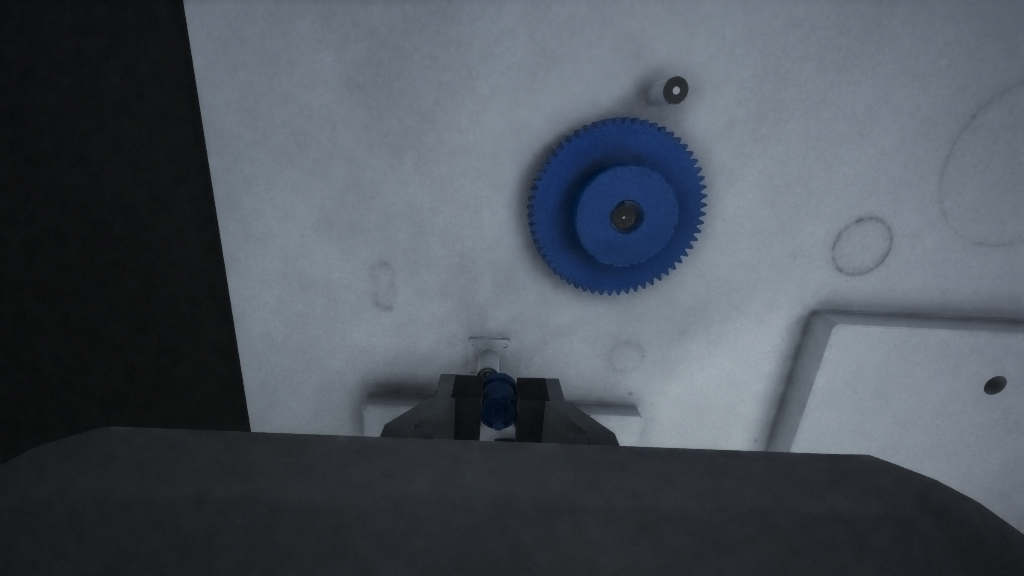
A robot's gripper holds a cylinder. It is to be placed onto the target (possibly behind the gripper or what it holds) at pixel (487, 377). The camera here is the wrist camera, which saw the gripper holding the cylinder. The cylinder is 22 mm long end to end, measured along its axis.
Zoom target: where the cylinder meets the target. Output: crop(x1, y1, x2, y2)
crop(440, 360, 540, 460)
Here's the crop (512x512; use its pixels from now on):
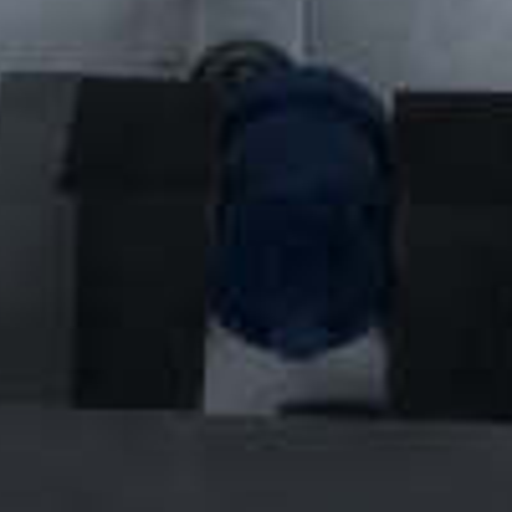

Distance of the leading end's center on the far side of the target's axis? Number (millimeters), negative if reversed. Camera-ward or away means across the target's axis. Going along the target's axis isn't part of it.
+2

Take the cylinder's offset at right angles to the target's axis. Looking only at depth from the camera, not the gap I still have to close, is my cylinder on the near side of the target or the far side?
It's on the far side.

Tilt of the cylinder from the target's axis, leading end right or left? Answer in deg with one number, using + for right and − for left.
0

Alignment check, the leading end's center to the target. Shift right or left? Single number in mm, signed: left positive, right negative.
+4

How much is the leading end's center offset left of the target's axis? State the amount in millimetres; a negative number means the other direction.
-4

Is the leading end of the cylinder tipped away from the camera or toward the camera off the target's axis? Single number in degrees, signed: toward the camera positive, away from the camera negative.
-1
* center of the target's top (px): [245, 91]
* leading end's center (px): [298, 150]
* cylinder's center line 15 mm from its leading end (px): [297, 272]
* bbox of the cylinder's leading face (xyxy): [198, 61, 398, 235]
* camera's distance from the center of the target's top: 16.6 cm
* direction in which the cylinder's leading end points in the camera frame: [-0.03, -0.31, 0.95]
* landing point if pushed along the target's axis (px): [298, 114]
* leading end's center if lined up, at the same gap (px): [244, 126]
